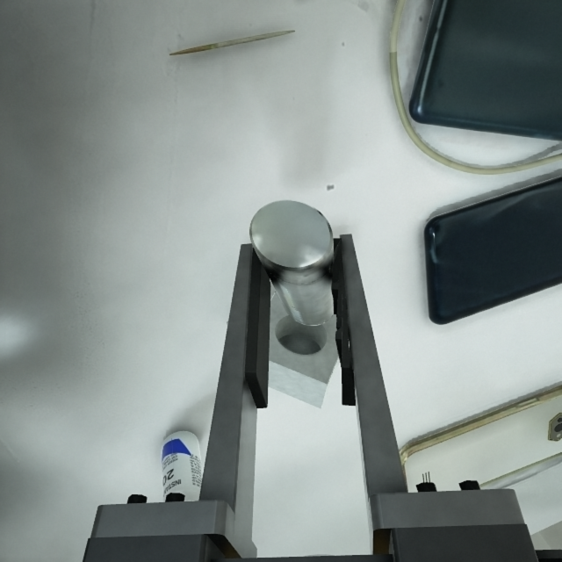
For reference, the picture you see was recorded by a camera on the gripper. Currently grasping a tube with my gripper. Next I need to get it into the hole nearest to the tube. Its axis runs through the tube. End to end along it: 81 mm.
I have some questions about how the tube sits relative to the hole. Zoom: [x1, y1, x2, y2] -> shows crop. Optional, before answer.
[120, 150, 410, 440]
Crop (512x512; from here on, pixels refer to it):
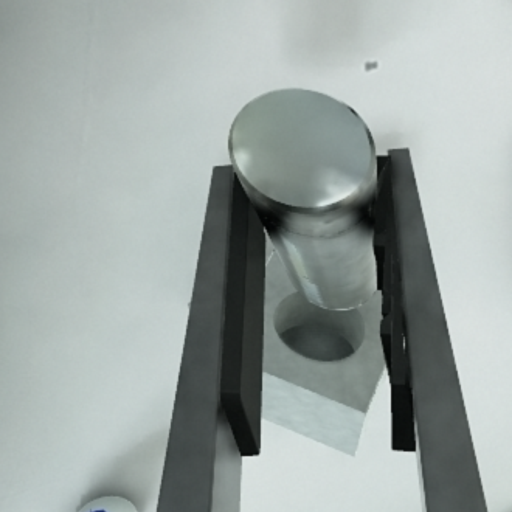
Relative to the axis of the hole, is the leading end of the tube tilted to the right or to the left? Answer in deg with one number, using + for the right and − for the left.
5
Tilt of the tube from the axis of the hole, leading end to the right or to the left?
Right
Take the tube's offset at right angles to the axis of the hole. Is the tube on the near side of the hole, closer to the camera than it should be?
No
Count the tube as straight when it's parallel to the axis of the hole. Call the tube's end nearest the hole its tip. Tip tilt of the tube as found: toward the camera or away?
As found, the tip is tilted 22° away from the camera.
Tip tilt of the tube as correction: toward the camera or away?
As correction, the tip should be tilted 22° toward the camera.
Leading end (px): (333, 270)
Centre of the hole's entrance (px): (319, 324)
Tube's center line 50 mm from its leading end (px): (321, 202)
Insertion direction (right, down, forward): [-0.05, 0.62, 0.79]
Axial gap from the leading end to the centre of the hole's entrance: 24 mm
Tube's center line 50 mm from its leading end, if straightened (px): (356, 124)
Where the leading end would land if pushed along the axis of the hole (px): (325, 322)
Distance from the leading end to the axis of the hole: 2 mm
